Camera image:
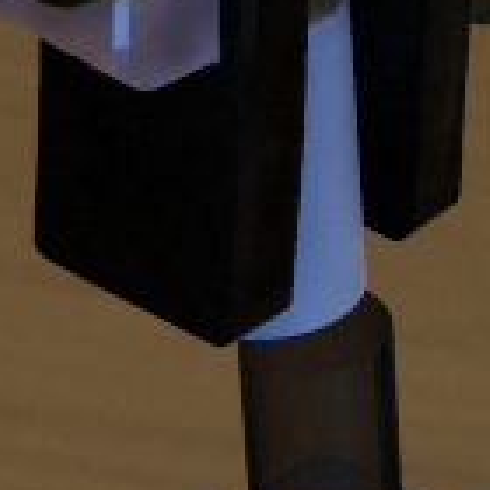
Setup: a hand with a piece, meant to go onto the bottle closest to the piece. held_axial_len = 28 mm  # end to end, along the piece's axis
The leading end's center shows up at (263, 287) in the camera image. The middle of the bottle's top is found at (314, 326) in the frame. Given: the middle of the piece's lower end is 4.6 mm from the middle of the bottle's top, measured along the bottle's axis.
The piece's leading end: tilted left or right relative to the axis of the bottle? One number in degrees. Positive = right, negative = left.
-1

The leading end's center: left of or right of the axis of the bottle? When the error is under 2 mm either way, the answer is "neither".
Left

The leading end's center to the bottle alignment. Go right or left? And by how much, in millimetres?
Right, 4.0 mm

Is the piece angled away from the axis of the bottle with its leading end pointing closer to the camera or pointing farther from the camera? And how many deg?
Closer, 7°

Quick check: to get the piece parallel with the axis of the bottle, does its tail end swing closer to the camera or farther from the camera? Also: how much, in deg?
Closer, 7°
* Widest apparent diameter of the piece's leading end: 206 px
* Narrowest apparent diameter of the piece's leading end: 103 px
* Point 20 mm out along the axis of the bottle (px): (301, 133)
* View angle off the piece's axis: 60°
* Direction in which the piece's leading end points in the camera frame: [0.07, 0.85, 0.52]
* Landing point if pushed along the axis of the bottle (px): (266, 331)
